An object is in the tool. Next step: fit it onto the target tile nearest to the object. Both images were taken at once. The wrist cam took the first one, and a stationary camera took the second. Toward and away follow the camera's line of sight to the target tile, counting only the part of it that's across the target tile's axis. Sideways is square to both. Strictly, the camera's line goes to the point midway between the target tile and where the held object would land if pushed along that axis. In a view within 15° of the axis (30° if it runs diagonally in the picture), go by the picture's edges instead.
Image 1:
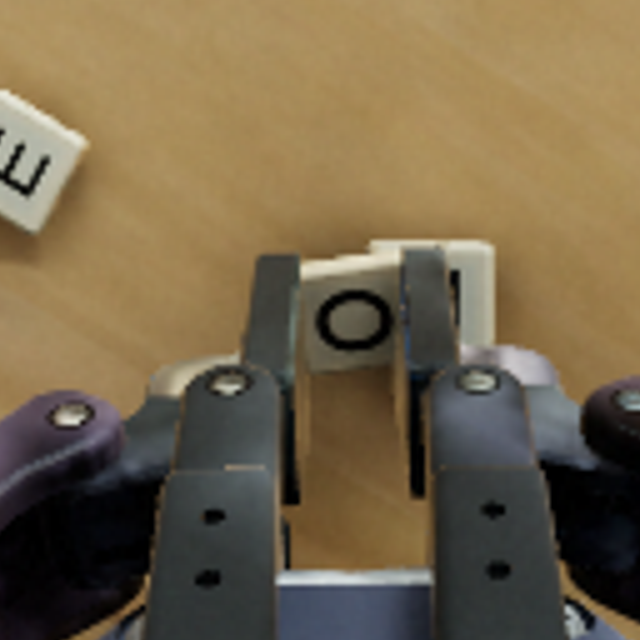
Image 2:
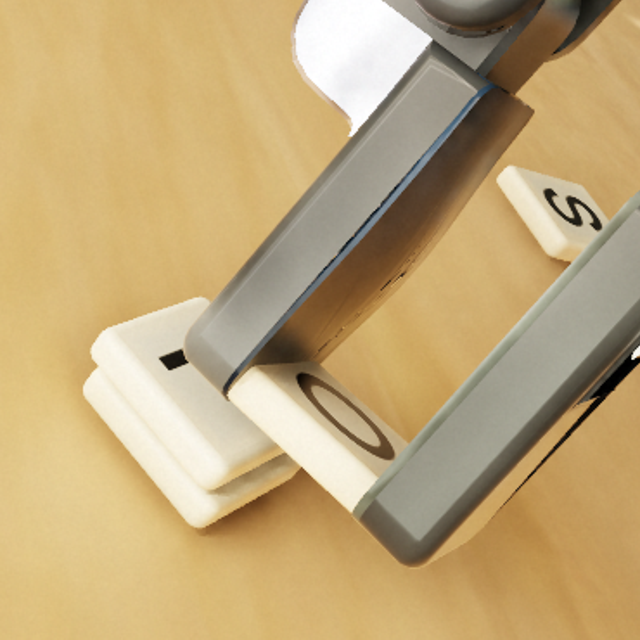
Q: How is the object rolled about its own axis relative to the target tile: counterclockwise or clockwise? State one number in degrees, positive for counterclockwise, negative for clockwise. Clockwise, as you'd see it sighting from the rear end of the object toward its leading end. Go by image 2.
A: +7

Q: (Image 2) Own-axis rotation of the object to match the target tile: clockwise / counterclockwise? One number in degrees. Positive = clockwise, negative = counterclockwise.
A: +7

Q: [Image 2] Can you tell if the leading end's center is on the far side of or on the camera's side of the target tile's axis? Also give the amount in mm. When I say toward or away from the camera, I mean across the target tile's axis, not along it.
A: 3.0 mm to the camera's side

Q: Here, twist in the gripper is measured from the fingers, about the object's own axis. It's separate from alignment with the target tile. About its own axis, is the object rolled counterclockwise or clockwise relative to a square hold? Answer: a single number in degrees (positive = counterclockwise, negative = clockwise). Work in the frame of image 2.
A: +8

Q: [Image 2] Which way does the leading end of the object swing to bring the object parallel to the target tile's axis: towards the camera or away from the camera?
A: away

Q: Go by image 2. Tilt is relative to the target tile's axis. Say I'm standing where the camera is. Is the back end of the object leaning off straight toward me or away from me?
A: Away
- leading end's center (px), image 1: [354, 308]
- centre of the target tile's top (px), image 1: [433, 304]
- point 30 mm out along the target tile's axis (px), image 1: [430, 352]
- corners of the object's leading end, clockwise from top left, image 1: [284, 263], [405, 246], [421, 350], [305, 366]
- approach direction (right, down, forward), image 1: [0.11, -0.26, 0.96]
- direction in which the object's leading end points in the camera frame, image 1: [0.02, -0.53, 0.85]
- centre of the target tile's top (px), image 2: [215, 374]
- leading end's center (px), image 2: [318, 446]
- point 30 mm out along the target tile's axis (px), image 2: [390, 164]
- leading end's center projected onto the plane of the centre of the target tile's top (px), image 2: [296, 470]
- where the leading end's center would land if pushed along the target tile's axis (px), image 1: [356, 302]
